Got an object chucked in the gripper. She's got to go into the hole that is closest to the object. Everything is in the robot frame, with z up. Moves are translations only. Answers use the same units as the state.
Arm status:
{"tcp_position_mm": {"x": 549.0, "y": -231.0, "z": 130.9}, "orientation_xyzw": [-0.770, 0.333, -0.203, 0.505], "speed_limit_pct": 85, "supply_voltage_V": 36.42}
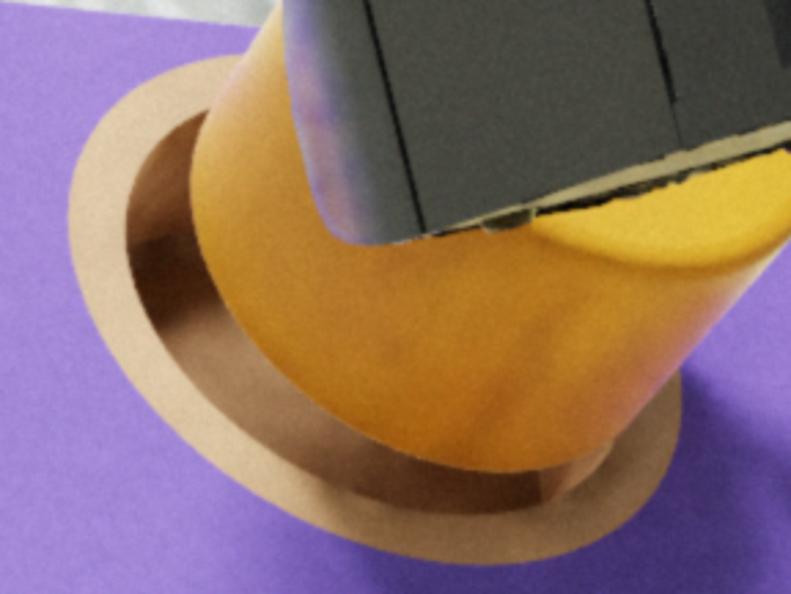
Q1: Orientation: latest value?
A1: [-0.770, 0.333, -0.203, 0.505]
